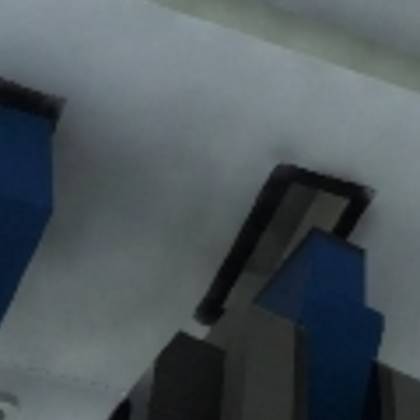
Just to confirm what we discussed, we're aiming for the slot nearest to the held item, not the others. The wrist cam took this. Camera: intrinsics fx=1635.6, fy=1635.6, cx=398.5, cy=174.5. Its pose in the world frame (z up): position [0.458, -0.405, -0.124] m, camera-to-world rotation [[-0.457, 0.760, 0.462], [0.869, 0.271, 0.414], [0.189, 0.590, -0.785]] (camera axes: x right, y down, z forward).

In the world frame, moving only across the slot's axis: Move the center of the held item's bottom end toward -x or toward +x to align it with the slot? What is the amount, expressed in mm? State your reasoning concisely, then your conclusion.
Move to the right ≈ -0.3 mm, along [-0.57, 0.82, 0.00]
Move away from the viewer ≈ 1.5 mm, along [0.82, 0.57, 0.00]
x: -0.3 × -0.57 + 1.5 × 0.82 = 1.4 mm
Final answer: +x, 1.4 mm
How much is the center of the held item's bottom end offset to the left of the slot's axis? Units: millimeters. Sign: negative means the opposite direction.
-0.3
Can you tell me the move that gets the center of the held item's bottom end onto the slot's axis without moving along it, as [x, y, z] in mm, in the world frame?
[1.4, 0.6, 0.0]
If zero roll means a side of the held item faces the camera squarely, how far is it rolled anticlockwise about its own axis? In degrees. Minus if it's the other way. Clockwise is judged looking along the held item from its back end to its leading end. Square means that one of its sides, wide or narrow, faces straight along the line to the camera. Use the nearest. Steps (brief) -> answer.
Across its leading end, its midline runs from (269, 279) to (320, 303)
Square to the camera, that would run from (264, 290) to (325, 292)
So it's rolled about 29° clockwise
Final answer: -29
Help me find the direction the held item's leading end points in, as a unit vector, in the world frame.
[-0.11, 0.14, -0.98]
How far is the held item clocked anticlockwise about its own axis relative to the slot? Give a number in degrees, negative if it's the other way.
-6
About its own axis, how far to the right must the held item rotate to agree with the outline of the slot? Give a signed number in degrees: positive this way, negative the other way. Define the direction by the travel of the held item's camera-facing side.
-6
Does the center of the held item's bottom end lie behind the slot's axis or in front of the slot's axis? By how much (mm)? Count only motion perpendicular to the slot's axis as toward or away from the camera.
In front, 1.5 mm
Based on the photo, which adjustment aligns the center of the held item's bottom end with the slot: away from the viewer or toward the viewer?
Away
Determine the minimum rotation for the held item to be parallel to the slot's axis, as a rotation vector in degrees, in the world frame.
[-8, -6, 0]
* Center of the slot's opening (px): (285, 256)
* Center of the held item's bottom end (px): (295, 291)
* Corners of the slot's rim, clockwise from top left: (291, 181), (353, 200), (279, 326), (218, 311)
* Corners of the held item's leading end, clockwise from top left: (314, 224), (366, 250), (277, 353), (226, 331)
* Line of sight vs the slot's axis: 40°
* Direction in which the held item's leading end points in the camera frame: [-0.02, -0.62, 0.78]
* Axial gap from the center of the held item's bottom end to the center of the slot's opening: 7.8 mm
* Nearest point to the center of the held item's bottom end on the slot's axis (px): (295, 302)
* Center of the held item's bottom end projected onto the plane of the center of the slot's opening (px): (285, 246)
